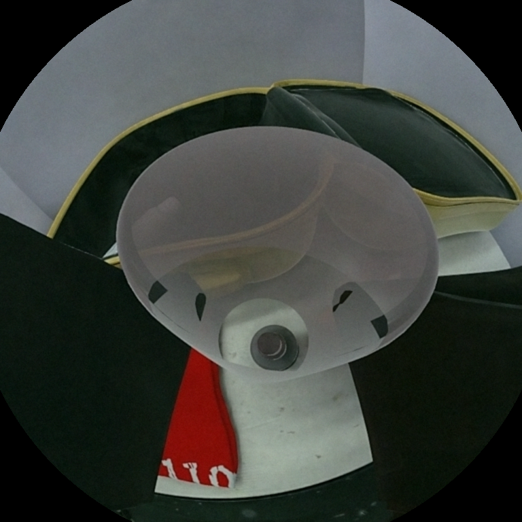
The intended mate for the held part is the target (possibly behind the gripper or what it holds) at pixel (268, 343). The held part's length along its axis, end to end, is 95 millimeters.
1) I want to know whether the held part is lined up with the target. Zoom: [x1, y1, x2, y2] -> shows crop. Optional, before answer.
[200, 260, 360, 420]
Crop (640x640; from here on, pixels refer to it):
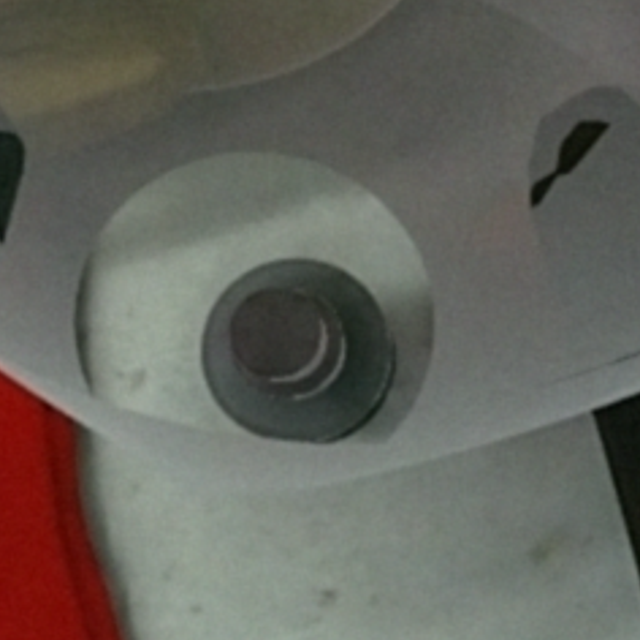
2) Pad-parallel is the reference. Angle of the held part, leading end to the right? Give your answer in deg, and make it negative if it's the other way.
-1
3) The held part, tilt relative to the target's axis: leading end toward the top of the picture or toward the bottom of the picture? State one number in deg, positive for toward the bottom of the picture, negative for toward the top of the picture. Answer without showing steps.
7
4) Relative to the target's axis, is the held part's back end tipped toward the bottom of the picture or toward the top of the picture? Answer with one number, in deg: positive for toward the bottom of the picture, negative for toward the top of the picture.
-7
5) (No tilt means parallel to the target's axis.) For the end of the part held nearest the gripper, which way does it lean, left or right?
right
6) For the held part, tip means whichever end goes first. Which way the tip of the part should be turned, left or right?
It should be turned to the right.
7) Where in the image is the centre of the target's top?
[274, 331]
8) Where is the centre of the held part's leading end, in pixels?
[255, 315]
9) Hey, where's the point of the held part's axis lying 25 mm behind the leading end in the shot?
[264, 261]
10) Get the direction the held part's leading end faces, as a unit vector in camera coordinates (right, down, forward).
[-0.02, 0.58, 0.81]
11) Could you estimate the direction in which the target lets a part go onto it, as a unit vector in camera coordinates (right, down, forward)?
[0.14, 0.48, 0.87]
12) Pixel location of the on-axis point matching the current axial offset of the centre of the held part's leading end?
[254, 314]
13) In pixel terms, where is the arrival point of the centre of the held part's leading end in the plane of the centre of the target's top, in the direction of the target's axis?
[275, 332]
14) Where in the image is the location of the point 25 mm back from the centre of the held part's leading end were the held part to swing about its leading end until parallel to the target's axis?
[225, 288]
